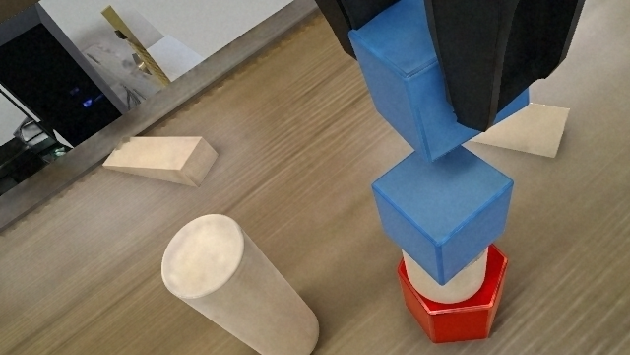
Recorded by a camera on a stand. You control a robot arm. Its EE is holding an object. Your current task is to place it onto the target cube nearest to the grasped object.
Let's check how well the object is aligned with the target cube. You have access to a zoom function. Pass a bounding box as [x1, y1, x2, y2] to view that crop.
[280, 10, 560, 290]
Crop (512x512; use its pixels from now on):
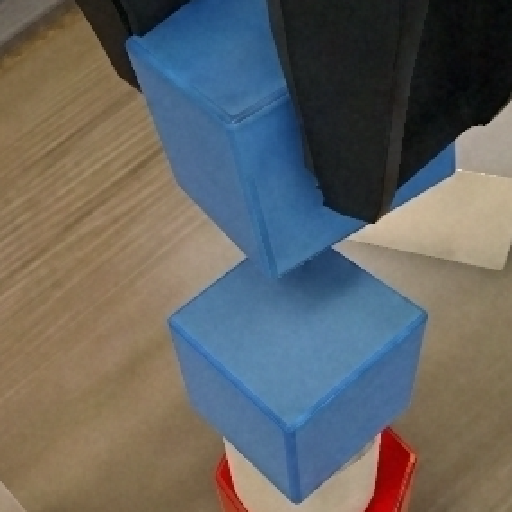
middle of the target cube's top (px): [291, 315]
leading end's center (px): [304, 179]
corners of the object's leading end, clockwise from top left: [174, 184], [330, 90], [459, 174], [273, 287]
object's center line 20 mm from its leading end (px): [282, 71]
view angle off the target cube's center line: 35°
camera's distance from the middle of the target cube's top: 12.2 cm
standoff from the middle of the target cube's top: 12.3 mm
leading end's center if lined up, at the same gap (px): [288, 265]
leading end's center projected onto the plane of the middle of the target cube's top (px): [305, 233]
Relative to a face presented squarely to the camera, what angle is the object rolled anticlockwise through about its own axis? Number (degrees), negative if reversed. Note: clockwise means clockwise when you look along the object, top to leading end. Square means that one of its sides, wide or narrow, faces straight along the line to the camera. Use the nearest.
27
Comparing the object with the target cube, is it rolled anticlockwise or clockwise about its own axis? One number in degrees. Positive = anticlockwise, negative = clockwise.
-11
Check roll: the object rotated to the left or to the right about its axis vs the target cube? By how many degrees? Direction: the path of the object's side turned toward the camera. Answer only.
left, 11°
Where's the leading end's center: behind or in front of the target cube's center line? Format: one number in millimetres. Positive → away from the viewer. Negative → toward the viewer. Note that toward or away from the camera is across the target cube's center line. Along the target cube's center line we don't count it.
16.8
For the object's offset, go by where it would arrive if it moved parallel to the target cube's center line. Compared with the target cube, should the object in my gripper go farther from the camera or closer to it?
It should go closer to the camera.
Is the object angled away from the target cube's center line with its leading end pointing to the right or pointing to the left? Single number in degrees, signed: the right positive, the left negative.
7
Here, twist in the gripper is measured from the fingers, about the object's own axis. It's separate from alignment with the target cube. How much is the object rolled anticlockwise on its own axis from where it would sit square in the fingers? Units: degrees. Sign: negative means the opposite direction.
-11
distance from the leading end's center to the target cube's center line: 17.0 mm
